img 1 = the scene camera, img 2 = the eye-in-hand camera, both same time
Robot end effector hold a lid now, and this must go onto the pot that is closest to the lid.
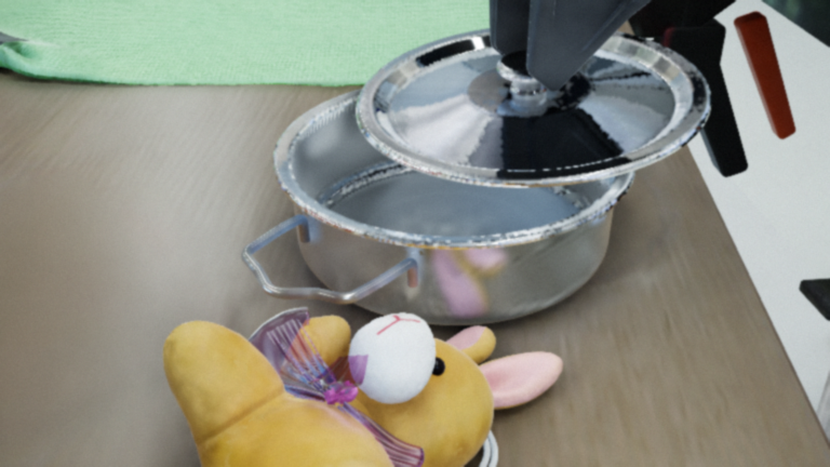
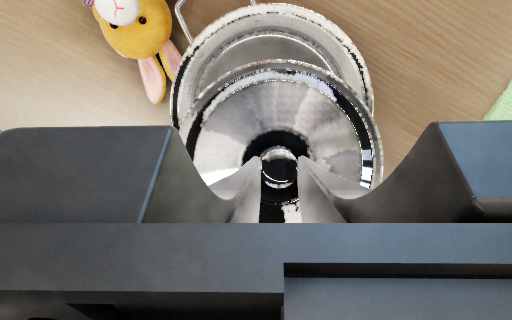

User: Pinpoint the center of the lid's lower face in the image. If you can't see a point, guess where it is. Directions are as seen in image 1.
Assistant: x=528, y=101

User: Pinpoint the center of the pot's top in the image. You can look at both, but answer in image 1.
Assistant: x=453, y=145

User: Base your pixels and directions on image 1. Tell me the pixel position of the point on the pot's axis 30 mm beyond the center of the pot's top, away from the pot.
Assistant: x=454, y=41

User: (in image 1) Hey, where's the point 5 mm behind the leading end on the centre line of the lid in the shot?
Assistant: x=528, y=85

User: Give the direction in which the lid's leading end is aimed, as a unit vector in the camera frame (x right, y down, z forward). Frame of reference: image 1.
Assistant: [0.09, 0.82, 0.57]

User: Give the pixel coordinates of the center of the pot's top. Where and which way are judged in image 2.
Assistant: x=271, y=111

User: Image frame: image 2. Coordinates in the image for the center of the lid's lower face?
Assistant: x=277, y=165

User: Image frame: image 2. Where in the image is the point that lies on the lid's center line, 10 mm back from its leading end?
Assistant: x=278, y=168

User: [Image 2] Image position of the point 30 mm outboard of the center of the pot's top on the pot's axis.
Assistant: x=274, y=114

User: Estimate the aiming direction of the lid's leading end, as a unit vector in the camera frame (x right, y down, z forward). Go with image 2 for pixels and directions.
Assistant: [0.01, -0.10, 1.00]

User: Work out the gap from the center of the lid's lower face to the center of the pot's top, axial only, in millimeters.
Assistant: 7.2 mm

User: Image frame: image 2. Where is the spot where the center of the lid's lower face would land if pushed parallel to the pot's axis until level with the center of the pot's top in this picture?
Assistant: x=276, y=163

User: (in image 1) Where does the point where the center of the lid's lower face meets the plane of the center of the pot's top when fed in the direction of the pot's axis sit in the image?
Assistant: x=527, y=124

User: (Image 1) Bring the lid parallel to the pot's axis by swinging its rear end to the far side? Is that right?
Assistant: yes

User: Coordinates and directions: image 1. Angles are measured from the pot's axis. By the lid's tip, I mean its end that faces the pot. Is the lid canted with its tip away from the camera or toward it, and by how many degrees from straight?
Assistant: Tip away from the camera, 3°

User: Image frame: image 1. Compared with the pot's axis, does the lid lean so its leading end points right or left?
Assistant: right

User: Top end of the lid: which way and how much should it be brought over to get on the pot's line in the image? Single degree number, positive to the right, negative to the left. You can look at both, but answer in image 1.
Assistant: 4°

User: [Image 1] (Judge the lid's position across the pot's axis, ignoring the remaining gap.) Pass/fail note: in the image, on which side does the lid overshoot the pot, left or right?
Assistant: Right

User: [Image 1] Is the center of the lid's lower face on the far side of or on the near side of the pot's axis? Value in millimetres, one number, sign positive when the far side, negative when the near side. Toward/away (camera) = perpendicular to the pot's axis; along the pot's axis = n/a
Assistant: +15.0
